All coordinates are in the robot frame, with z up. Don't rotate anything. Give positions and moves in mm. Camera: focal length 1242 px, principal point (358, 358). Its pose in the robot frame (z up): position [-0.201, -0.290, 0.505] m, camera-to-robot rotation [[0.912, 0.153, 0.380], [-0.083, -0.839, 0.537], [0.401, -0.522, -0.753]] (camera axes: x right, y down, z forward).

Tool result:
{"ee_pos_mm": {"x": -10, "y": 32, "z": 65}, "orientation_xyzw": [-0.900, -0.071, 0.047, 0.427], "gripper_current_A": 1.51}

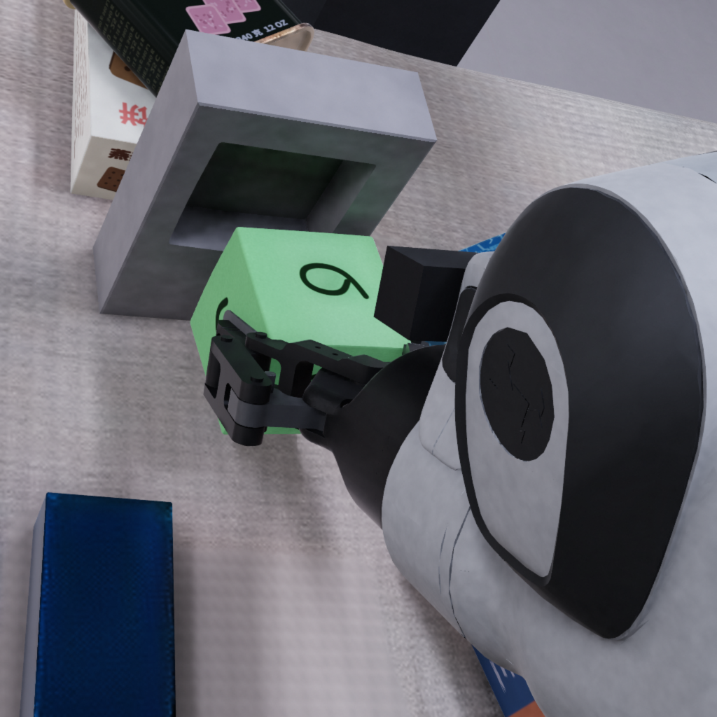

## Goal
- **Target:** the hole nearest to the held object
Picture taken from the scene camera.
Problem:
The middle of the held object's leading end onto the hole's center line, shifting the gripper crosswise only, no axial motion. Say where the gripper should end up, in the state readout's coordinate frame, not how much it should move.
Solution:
{"x": -26, "y": 30, "z": 101}
